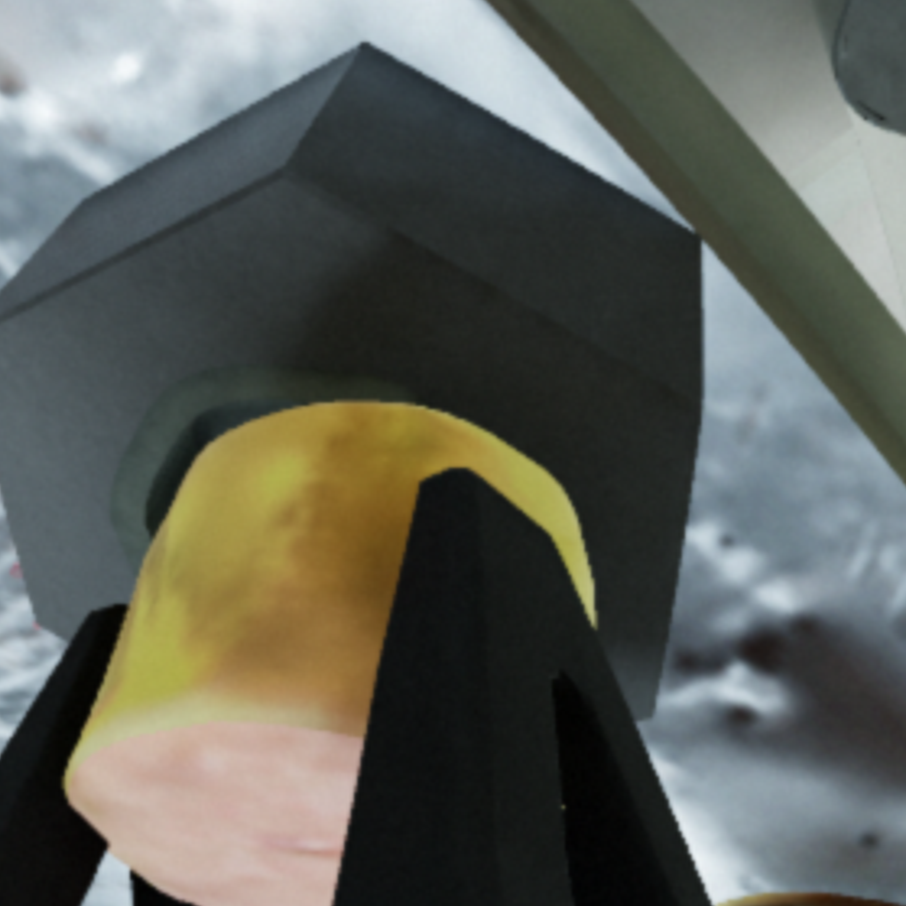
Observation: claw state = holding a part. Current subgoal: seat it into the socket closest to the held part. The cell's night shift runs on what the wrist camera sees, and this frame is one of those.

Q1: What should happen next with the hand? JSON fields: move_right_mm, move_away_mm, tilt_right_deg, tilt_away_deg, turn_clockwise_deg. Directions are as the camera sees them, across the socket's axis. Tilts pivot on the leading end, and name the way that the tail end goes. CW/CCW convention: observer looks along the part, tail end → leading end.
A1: {"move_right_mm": -5.0, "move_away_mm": 20.1, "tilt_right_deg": -8, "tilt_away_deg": -6, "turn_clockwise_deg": 0}
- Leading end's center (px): (377, 525)
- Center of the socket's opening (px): (314, 545)
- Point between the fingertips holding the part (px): (307, 572)
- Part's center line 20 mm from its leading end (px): (344, 718)
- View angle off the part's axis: 50°
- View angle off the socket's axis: 46°
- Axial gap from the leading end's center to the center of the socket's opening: 15 mm
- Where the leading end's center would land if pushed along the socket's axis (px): (411, 426)
